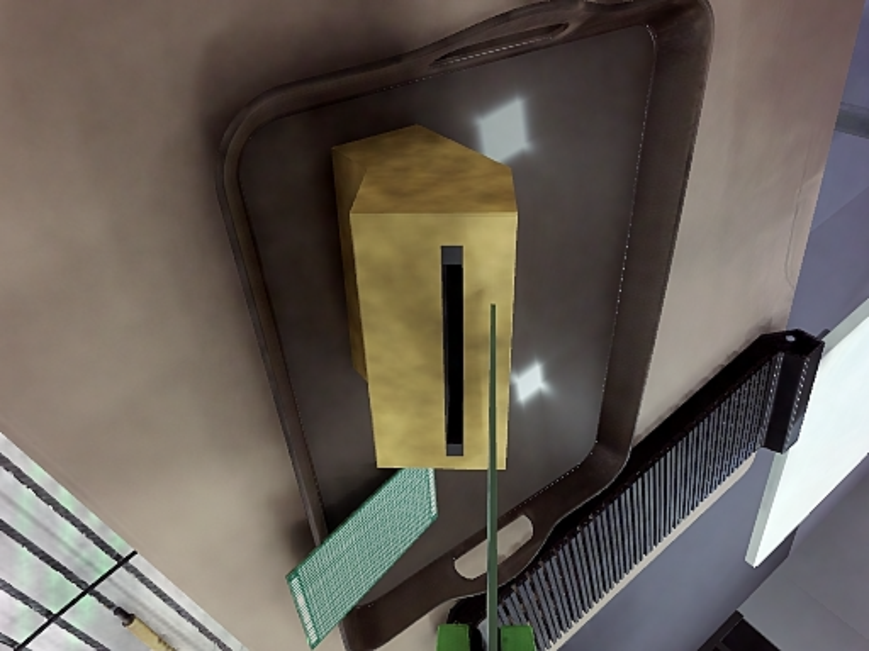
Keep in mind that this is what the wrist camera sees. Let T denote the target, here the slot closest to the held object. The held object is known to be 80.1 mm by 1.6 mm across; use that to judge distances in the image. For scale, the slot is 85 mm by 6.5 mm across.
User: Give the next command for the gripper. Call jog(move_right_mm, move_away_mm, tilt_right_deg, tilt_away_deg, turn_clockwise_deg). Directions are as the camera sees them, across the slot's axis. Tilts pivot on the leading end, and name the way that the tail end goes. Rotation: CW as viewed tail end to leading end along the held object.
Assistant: jog(-14.2, -4.1, 1, -2, 0)
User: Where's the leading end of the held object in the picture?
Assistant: (491, 394)
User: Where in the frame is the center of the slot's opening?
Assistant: (453, 362)
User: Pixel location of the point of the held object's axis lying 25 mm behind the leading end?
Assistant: (491, 444)
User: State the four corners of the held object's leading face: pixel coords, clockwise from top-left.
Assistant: (490, 304), (495, 304), (491, 467), (487, 467)
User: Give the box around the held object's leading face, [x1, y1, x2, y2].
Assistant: [487, 304, 495, 467]
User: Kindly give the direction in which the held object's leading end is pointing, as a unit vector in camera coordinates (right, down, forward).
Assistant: [0.07, -0.59, 0.81]
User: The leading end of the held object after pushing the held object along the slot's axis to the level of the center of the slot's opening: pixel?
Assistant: (490, 371)
